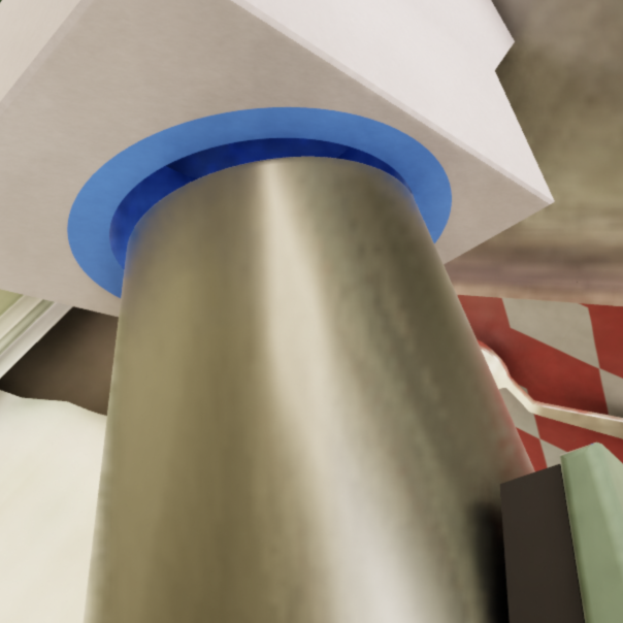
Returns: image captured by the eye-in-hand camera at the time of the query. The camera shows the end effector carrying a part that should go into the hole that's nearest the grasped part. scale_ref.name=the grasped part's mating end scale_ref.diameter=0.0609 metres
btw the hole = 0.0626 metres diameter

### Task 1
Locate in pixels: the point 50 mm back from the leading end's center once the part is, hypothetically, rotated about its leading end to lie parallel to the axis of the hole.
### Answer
(311, 554)

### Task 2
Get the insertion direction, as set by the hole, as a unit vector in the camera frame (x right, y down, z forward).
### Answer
[-0.14, -0.76, 0.64]

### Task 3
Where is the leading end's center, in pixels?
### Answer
(276, 243)

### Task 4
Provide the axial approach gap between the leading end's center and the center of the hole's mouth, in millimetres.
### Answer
7.8 mm

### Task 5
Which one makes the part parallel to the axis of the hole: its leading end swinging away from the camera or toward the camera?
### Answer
Away

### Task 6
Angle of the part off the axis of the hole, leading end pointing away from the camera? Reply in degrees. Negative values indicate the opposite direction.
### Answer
-2

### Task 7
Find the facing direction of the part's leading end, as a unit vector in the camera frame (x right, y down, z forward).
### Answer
[-0.18, -0.78, 0.60]

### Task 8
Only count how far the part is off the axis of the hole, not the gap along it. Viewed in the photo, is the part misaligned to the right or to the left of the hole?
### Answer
Right

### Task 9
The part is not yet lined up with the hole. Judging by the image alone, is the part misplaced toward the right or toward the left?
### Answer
Toward the right

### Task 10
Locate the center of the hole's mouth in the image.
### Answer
(267, 237)

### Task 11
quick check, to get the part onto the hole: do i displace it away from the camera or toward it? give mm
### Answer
away from the camera, 10.1 mm

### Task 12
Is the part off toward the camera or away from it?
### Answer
toward

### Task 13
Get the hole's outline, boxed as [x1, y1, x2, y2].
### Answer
[109, 138, 414, 307]

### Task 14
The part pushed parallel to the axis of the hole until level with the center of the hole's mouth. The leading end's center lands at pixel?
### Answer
(273, 208)
